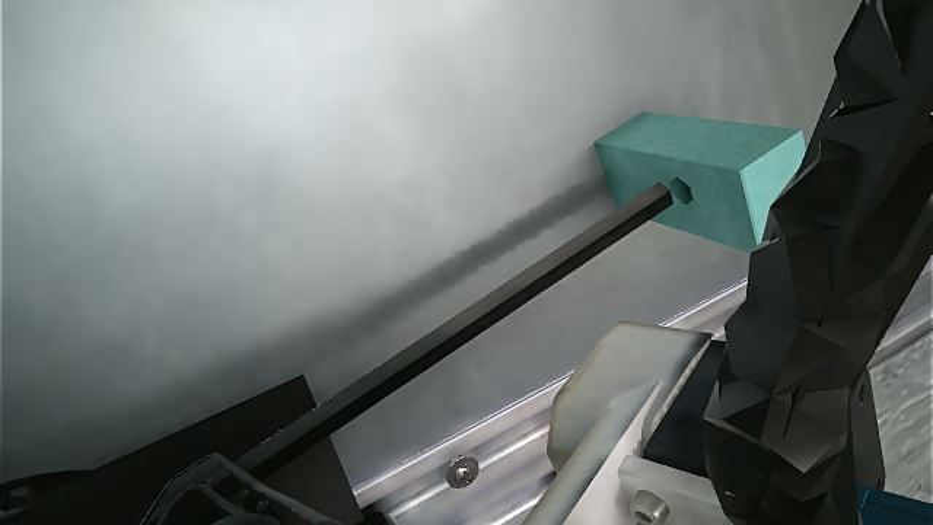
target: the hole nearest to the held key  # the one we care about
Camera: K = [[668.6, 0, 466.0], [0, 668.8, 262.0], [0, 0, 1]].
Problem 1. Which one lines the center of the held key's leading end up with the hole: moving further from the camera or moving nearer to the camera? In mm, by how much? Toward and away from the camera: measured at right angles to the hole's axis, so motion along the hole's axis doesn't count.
nearer, 1.6 mm
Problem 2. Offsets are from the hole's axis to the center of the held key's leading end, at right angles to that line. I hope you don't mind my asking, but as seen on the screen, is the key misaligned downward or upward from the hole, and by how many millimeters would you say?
Upward, 2.2 mm
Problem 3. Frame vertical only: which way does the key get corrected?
Toward the bottom
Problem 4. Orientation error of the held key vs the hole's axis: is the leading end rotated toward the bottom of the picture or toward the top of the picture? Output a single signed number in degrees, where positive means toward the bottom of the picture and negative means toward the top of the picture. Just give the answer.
0
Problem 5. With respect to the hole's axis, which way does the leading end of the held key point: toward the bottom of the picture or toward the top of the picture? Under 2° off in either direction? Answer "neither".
neither
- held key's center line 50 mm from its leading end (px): (531, 282)
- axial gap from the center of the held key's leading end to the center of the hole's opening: 4.8 mm
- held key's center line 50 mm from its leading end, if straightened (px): (530, 281)
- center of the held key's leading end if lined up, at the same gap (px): (669, 199)
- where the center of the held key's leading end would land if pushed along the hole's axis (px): (675, 186)
